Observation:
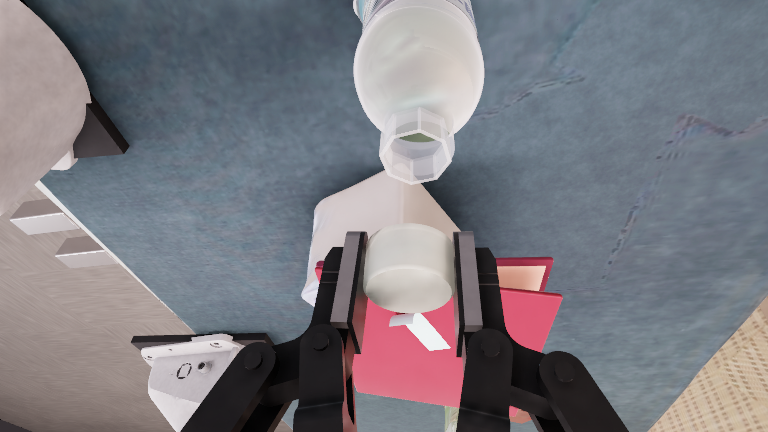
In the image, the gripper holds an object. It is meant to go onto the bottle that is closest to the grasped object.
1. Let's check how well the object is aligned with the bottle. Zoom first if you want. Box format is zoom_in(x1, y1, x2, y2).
zoom_in(290, 100, 530, 340)
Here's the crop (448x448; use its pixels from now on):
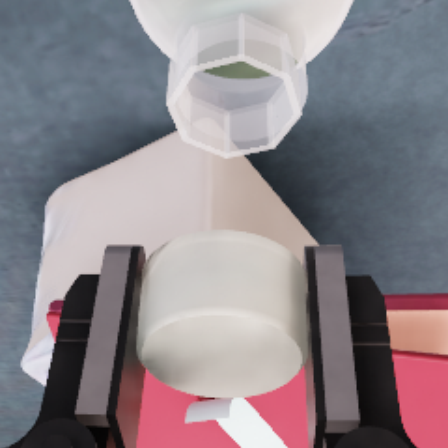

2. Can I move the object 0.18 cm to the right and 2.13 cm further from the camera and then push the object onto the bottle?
Not yet. That move goes the wrong way. Move the object 0.18 cm to the right and 2.13 cm nearer to the camera. Then guide it straight on.

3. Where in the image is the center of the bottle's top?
[233, 109]

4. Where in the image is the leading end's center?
[223, 282]

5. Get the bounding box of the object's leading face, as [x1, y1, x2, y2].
[141, 230, 306, 327]

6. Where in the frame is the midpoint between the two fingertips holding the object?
[223, 299]

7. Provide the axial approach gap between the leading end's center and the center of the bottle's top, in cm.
2.58 cm

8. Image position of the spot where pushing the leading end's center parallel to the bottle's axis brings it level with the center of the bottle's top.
[224, 186]

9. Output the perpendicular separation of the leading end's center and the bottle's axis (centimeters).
2.14 cm
